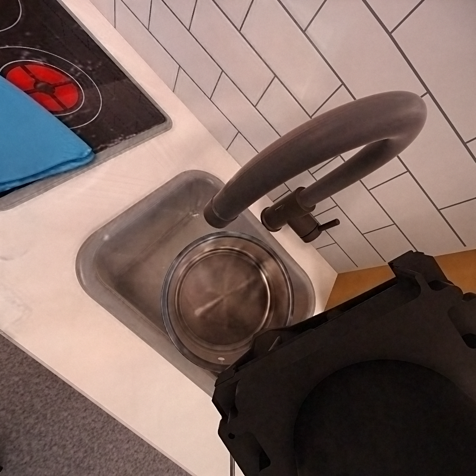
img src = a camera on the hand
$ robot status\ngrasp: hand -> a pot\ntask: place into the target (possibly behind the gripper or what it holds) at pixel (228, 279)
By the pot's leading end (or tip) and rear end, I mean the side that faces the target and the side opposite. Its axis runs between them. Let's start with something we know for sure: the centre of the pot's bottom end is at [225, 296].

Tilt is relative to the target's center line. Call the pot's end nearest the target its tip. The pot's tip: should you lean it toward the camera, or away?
toward
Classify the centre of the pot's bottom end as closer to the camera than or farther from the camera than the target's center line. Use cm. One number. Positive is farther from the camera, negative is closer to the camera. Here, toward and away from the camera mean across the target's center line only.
-2.63
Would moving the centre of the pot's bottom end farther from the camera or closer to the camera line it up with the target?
Farther
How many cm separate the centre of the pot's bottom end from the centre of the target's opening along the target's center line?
3.74 cm
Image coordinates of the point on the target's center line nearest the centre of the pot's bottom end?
[246, 274]
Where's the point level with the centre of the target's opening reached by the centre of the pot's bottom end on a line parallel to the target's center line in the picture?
[209, 299]
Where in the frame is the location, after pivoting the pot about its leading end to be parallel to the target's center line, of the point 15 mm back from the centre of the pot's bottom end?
[233, 295]
